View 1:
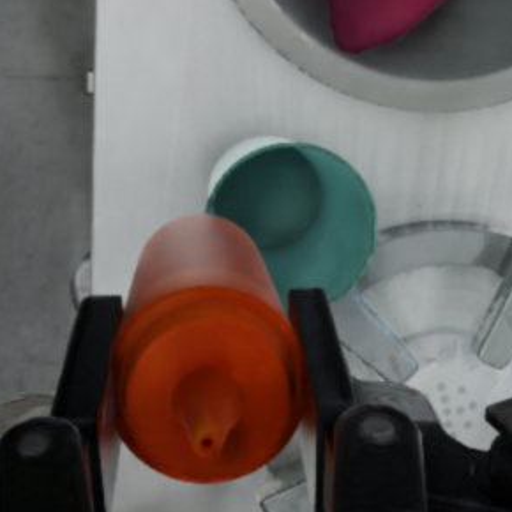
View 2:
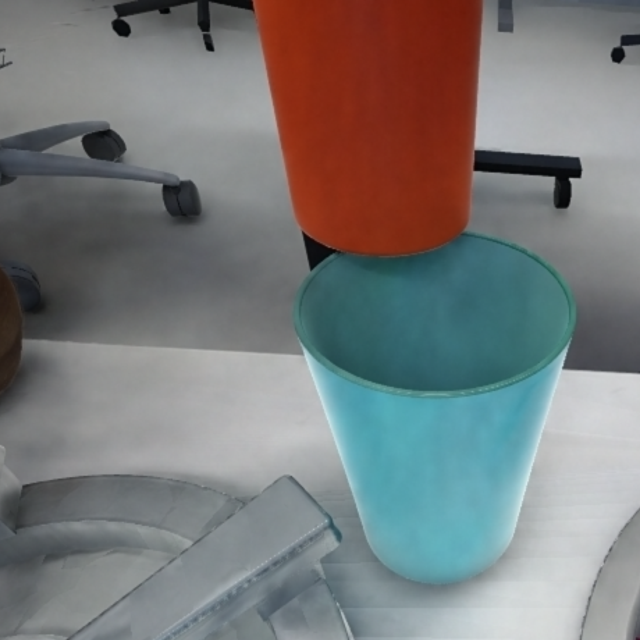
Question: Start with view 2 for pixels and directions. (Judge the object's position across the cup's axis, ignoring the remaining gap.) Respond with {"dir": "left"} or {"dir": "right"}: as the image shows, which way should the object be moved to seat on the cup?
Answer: {"dir": "right"}
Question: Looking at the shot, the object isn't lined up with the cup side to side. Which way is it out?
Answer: Left
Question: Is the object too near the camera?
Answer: No
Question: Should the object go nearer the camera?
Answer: Yes
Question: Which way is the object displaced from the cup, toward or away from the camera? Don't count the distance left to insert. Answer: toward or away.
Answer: away
